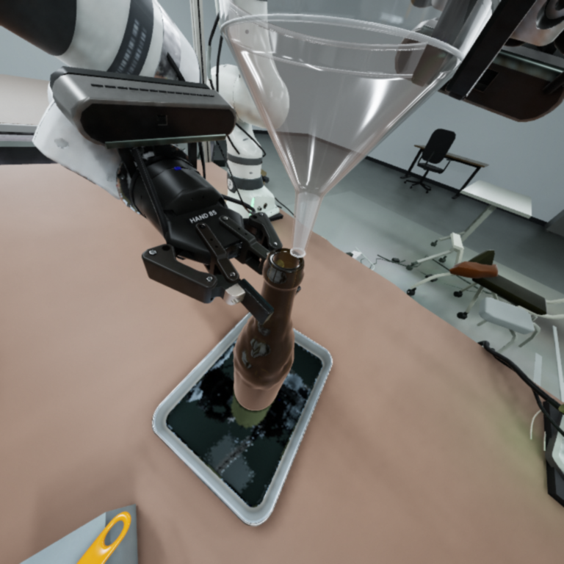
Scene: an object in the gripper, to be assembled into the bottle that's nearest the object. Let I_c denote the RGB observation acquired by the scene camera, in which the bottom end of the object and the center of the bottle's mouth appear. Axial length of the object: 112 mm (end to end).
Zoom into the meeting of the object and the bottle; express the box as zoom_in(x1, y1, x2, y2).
zoom_in(270, 210, 370, 310)
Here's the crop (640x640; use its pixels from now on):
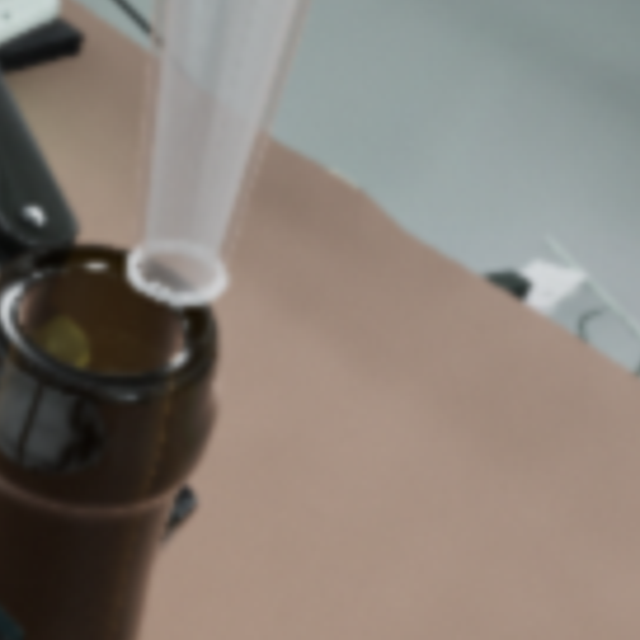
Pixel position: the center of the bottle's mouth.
(103, 314)
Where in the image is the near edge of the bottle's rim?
(87, 367)
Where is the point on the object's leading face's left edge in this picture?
(124, 267)
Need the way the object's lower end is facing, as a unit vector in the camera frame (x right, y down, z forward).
[-0.11, 0.72, 0.68]
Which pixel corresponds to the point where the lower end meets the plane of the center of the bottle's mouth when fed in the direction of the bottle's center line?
(170, 292)
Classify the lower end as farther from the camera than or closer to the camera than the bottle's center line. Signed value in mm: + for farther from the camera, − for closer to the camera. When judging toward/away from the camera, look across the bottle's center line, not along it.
8
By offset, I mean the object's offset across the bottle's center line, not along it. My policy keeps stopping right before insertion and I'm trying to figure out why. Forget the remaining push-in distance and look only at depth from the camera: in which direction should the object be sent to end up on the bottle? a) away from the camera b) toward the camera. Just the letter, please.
b
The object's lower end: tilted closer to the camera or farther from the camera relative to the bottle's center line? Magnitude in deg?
1° closer
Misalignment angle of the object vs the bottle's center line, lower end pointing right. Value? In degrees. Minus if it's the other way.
4
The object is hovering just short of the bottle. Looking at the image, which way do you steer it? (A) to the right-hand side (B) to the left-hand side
B
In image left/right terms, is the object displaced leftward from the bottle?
No
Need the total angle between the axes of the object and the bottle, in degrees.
4
